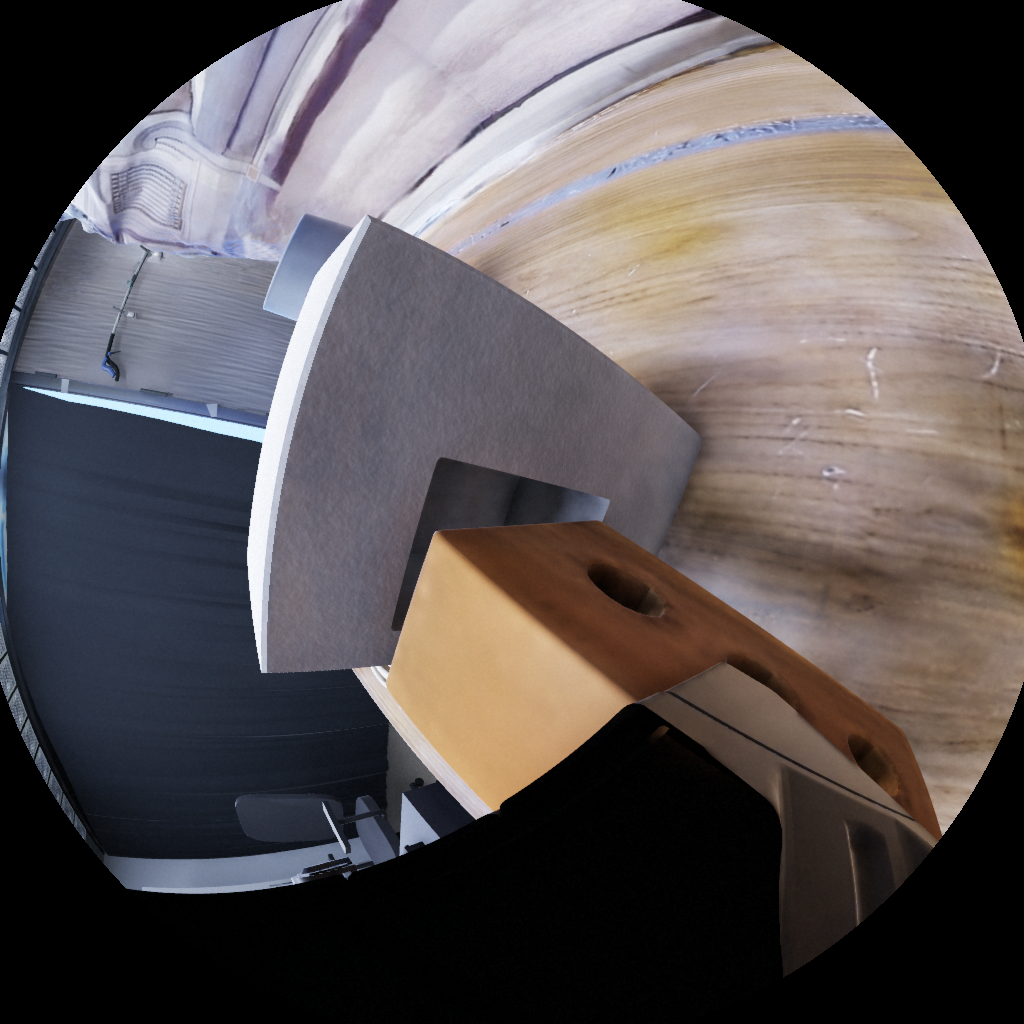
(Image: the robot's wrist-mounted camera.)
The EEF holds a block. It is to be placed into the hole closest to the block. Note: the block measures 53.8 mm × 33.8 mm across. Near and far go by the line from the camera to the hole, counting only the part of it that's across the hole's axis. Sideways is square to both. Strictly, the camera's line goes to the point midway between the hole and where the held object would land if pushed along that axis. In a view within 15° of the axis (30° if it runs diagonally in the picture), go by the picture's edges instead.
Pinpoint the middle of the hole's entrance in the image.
(518, 556)
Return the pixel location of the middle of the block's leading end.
(506, 591)
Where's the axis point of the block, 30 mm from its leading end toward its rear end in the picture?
(619, 685)
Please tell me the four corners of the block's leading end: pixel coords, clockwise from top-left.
(429, 527), (598, 518), (543, 621), (381, 683)
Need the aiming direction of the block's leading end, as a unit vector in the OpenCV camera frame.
[-0.69, -0.49, 0.54]
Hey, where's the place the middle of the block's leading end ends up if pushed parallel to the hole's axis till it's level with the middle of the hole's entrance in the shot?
(481, 570)
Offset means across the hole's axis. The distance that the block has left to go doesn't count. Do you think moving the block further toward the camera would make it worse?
Yes
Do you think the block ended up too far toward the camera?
Yes
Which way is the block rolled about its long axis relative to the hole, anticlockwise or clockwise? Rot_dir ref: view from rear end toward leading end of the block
anticlockwise
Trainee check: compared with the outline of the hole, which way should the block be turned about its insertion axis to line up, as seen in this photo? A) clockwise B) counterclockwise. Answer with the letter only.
A
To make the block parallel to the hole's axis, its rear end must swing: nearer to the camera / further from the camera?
nearer
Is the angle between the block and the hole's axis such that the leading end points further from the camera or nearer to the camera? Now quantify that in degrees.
nearer, 13°
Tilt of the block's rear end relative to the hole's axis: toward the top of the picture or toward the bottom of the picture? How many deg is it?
down, 2°
